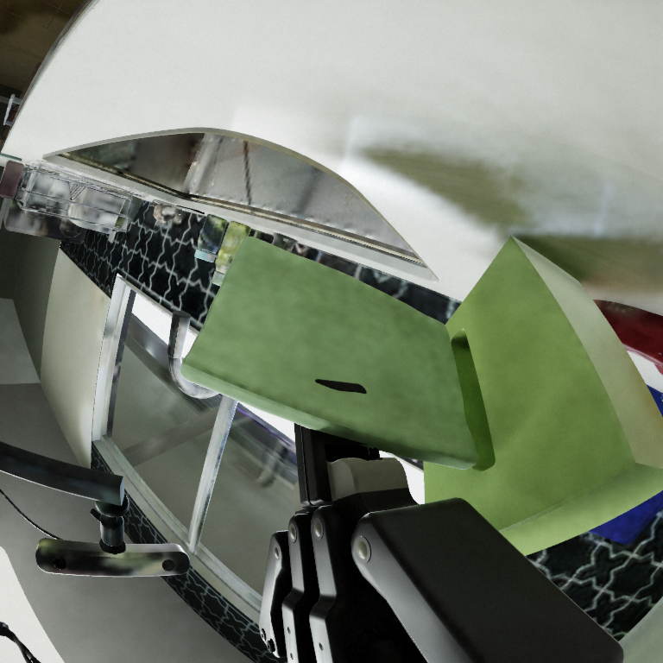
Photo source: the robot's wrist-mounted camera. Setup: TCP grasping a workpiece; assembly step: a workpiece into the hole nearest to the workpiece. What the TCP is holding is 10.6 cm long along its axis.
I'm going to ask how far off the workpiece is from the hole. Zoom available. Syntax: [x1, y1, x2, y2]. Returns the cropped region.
[110, 230, 510, 630]
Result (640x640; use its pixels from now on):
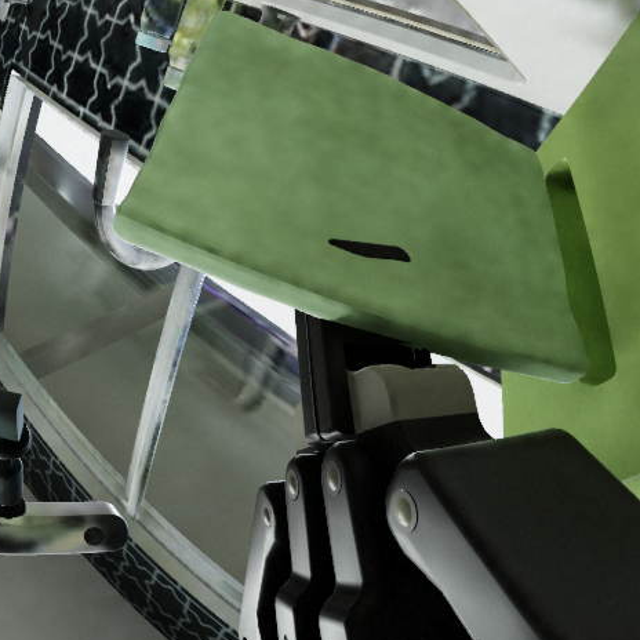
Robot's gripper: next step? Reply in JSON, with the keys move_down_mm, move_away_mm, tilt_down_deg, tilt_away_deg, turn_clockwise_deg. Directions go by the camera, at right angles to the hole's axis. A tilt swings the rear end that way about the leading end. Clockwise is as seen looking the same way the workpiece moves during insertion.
{"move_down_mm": -0.7, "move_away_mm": 0.7, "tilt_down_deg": 2, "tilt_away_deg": 6, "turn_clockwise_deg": 0}
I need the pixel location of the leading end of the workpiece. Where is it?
[553, 258]
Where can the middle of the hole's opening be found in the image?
[571, 261]
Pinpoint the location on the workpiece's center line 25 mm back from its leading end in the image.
[481, 230]
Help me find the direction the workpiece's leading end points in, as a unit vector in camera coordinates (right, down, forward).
[0.89, 0.37, 0.26]
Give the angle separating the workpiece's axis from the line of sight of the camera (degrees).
51°
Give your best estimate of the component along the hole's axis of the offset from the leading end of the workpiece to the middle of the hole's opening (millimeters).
6.7 mm
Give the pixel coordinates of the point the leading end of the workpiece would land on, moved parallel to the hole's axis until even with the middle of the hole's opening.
[572, 264]
